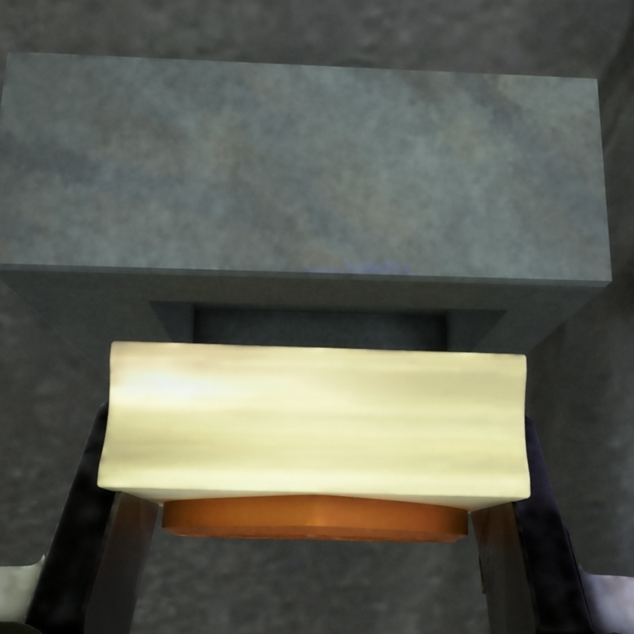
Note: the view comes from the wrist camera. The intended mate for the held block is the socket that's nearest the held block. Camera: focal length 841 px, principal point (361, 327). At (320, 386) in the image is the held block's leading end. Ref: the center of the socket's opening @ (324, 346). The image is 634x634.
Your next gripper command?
Shift the held block 1 mm to the right and 17 mm further from the camera. Then push it straight in.
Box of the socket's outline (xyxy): [147, 300, 508, 378]
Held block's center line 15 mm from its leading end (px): (316, 486)
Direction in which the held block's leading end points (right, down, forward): [0.02, -0.96, 0.26]
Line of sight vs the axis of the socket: 77°
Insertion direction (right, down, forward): [0.01, -0.97, 0.25]
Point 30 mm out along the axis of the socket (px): (321, 523)
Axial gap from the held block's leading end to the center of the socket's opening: 10 mm
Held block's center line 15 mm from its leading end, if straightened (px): (318, 486)
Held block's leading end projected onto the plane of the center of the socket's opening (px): (321, 321)
